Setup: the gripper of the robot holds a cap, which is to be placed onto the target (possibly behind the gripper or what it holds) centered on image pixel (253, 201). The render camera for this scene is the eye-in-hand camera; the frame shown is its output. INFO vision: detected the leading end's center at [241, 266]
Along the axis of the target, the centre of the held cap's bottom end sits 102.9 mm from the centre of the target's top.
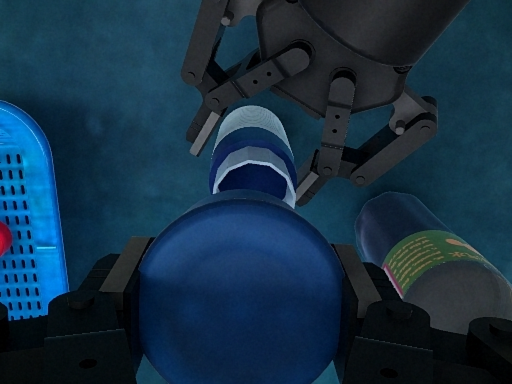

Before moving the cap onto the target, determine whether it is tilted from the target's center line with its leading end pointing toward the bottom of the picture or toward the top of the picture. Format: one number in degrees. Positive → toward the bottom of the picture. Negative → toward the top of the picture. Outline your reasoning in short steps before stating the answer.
Leading end at [241, 266]
30 mm back along its center line: [240, 299]
If it were straight, that would be at [239, 315]
The difference has a component of 15.1 px toward the top of the picture
At about 3.86 px/mm, that's 15.1 / 3.86 = 3.9 mm
Its back end leans asin(3.9 / 30) = 7° that way, so its leading end points toward the bottom of the picture
Answer: 7
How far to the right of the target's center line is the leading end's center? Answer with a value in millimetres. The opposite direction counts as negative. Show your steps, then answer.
Leading end at [241, 266], target at [253, 201]
Gap along the axis ≈ 102.9 mm
Pushed straight on, it lands at [244, 180]
Its miss has a component of 9.6 px to the left
Scale that way ≈ 2.17 px/mm
Offset = 9.6 / 2.17 = 4.4 mm
Answer: -4.4
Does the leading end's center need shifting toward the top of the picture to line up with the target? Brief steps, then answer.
Leading end at [241, 266], target at [253, 201]
Gap along the axis ≈ 102.9 mm
Pushed straight on, it lands at [244, 180]
Its miss has a component of 20.9 px toward the top of the picture
Scale that way ≈ 2.09 px/mm
Offset = 20.9 / 2.09 = 10.0 mm
Answer: No
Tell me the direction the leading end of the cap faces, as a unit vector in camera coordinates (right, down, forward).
[-0.02, -0.13, 0.99]
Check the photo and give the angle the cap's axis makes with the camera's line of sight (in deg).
15°
